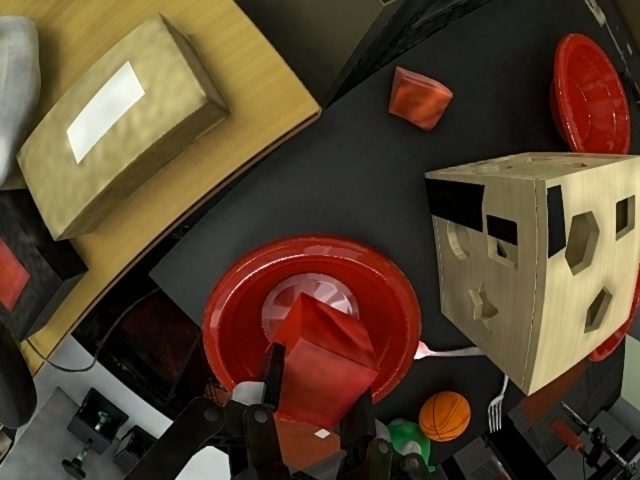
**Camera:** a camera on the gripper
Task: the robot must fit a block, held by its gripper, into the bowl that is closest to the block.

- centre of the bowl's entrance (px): (315, 349)
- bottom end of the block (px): (314, 337)
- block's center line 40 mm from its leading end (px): (322, 377)
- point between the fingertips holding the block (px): (314, 369)
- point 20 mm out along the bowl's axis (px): (318, 364)
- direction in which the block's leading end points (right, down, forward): [-0.12, -0.22, 0.97]
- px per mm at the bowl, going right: 1.3
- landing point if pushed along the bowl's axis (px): (310, 313)
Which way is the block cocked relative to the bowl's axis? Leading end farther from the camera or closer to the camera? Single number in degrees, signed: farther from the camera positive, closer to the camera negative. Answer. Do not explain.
0
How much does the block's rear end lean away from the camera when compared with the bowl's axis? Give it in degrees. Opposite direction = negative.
0
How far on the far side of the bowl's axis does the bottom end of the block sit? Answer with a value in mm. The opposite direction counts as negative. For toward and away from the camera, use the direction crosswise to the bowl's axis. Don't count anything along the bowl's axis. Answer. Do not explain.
-31.9
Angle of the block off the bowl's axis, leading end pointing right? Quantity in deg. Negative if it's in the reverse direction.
-1
